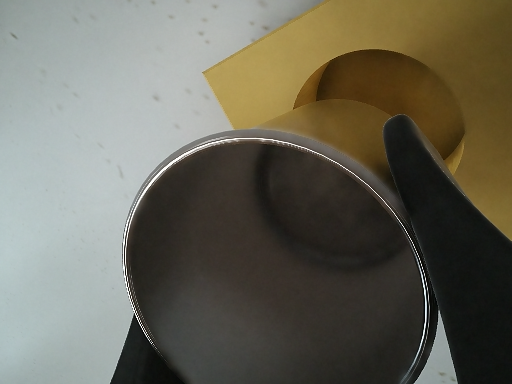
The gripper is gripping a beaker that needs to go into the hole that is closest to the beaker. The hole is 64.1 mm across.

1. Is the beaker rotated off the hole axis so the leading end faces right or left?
Left
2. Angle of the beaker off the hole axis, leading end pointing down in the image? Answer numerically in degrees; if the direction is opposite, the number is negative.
10.6
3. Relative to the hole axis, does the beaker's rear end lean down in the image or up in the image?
Up
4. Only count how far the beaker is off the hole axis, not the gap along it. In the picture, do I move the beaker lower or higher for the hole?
Move it higher in the picture.
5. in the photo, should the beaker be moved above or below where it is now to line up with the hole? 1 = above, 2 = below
1
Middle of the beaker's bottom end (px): [338, 186]
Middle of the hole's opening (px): [371, 136]
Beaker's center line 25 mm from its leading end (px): [322, 209]
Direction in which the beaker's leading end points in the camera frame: [0.35, -0.29, 0.89]
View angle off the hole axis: 24.5 degrees
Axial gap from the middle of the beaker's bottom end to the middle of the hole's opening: 21.1 mm
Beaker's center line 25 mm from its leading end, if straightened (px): [316, 221]
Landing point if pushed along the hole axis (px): [353, 162]
